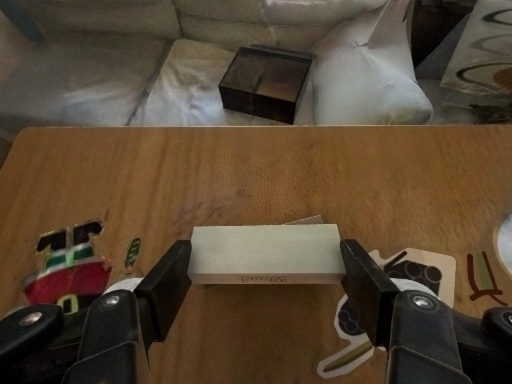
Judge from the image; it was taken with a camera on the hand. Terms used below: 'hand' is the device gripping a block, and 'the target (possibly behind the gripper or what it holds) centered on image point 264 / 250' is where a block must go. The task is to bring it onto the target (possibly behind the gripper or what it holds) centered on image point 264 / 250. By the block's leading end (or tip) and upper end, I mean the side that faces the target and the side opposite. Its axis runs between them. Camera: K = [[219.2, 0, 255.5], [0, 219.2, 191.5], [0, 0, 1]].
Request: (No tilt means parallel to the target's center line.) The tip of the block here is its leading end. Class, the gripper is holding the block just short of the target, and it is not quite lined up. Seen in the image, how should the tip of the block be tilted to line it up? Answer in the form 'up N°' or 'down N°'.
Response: up 20°
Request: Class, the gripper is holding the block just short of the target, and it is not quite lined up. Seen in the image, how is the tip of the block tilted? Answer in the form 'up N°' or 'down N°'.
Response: down 20°
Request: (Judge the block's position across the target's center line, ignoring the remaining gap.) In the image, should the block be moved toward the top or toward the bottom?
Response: Top
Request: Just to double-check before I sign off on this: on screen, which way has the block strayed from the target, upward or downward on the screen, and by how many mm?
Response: Downward, 5 mm
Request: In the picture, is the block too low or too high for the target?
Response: It's too low in the picture.
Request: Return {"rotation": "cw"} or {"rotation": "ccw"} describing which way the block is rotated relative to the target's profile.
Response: {"rotation": "cw"}
